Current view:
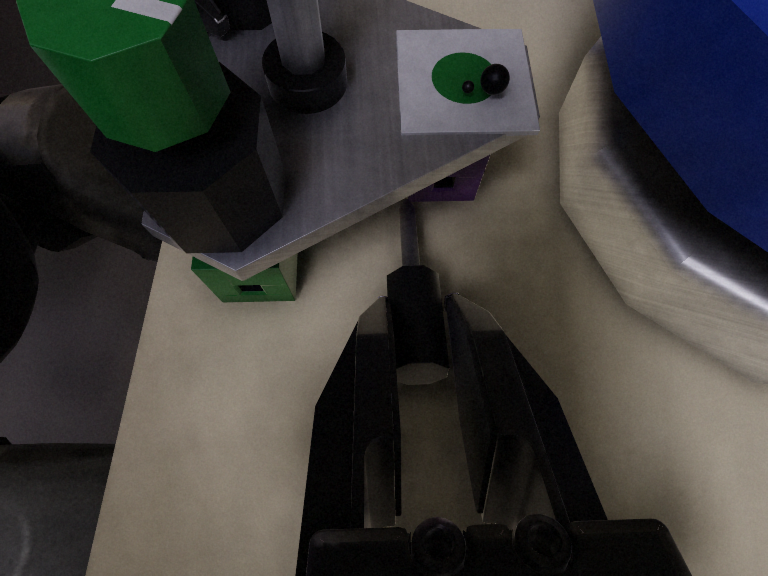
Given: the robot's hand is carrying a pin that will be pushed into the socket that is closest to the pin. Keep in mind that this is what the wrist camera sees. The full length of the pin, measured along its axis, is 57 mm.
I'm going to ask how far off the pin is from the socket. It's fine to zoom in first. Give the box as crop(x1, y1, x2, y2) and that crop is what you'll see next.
crop(320, 140, 490, 310)
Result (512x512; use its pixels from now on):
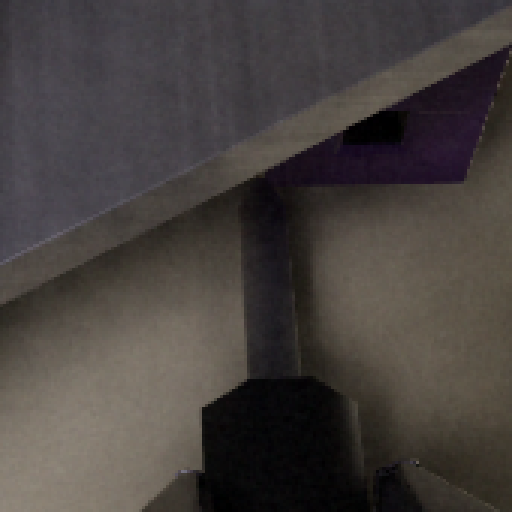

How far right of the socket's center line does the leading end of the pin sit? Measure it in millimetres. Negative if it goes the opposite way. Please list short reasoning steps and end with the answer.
Leading end at [259, 182], socket at [375, 131]
Gap along the axis ≈ 3.9 mm
Pushed straight in, it lands at [257, 149]
Its miss has a component of 118.8 px left
Scale that way ≈ 9.79 px/mm
Offset = 118.8 / 9.79 = 12.1 mm
Answer: -12.1

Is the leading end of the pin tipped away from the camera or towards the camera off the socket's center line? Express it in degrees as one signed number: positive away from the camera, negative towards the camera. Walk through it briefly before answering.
If it were straight, the pin would be seen about 58° from end-on
It's seen about 47° from end-on
Its tail end leans 58 - 47 = 11° towards the camera, so its leading end points away from the camera
Answer: 11

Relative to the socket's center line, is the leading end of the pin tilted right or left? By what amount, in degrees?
left, 2°

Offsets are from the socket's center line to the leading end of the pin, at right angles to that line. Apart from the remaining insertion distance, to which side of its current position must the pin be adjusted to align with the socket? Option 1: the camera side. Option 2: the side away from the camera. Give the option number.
1

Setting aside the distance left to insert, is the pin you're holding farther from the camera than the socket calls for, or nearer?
Farther

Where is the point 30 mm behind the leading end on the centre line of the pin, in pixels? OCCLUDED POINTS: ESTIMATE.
[278, 426]

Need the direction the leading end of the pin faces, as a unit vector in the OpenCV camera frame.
[-0.03, -0.84, 0.54]

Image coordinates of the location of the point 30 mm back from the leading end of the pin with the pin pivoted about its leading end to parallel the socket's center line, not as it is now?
[271, 455]

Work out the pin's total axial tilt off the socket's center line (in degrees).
11°
